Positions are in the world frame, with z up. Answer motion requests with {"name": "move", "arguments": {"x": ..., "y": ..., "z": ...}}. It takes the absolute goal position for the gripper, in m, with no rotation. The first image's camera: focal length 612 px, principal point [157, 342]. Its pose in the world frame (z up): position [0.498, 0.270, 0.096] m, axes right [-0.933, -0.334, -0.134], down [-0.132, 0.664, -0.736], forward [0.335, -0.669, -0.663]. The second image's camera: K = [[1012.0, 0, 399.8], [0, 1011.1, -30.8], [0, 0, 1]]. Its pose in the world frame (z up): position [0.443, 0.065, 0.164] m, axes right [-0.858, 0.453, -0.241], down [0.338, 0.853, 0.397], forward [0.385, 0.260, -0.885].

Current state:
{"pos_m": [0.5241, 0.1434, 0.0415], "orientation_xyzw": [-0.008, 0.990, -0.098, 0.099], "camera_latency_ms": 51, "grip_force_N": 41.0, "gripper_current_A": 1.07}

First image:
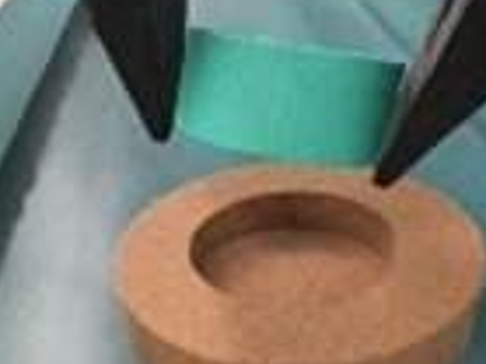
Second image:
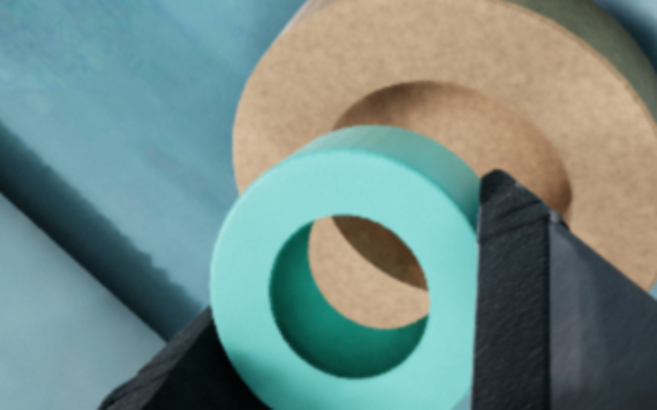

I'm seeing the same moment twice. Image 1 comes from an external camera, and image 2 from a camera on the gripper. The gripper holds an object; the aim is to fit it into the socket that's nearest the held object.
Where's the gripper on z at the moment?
0.0415

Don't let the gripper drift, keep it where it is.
{"name": "move", "arguments": {"x": 0.5241, "y": 0.1434, "z": 0.0415}}
